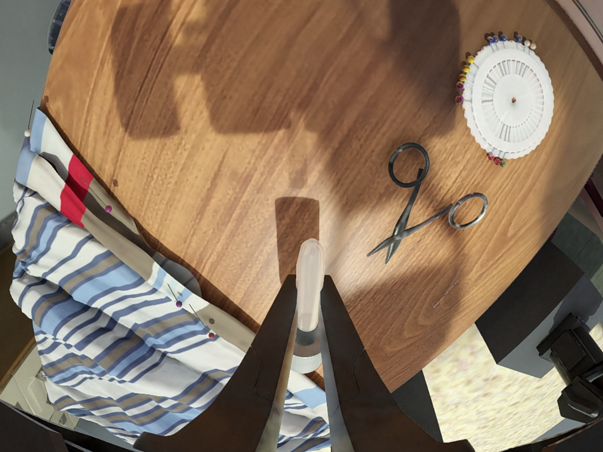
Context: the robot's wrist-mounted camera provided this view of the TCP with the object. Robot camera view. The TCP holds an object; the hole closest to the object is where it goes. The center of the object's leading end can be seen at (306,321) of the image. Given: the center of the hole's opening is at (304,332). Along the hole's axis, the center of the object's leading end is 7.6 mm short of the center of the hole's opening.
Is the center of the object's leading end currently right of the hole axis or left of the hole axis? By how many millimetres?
0.4 mm right
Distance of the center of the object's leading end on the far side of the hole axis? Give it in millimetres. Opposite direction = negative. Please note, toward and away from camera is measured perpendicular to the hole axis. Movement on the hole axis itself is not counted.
+3.6
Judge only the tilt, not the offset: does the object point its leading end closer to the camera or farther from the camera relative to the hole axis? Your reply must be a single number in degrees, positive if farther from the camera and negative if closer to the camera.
+1
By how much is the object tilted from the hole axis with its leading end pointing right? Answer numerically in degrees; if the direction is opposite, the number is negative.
0
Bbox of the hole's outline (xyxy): [291, 320, 318, 345]
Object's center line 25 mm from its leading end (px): (308,301)
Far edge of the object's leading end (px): (307,310)
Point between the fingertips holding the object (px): (306,281)
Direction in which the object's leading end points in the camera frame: [-0.01, 0.60, 0.80]
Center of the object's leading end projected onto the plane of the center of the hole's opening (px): (306,326)
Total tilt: 1°
